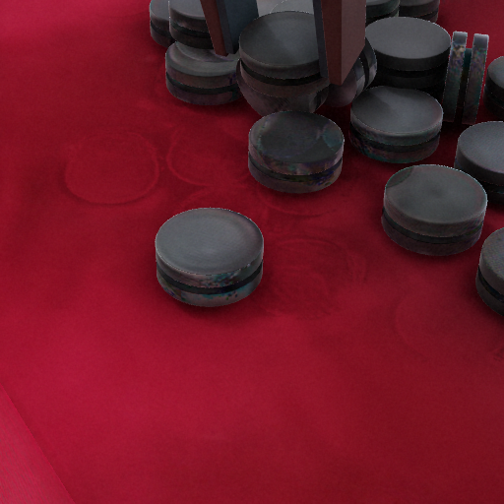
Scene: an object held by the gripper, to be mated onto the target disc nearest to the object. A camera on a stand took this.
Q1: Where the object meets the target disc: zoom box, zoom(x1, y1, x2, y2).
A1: zoom(200, 0, 410, 210)
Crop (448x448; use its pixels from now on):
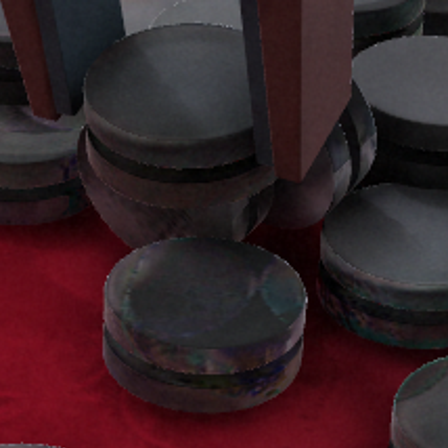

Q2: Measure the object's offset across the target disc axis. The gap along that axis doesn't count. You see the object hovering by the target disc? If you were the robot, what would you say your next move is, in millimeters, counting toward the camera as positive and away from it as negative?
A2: +10 mm

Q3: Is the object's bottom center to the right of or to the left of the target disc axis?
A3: left

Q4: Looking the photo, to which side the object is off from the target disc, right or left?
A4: Left

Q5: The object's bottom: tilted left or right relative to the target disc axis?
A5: right

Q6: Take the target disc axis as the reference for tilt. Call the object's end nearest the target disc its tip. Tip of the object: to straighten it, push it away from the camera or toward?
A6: Toward

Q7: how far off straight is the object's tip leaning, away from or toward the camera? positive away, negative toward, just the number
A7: +6°
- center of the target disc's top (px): (205, 289)
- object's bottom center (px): (190, 147)
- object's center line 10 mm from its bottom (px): (188, 95)
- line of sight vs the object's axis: 55°
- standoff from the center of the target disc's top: 20 mm
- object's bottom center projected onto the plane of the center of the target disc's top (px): (185, 256)
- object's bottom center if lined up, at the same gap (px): (211, 180)
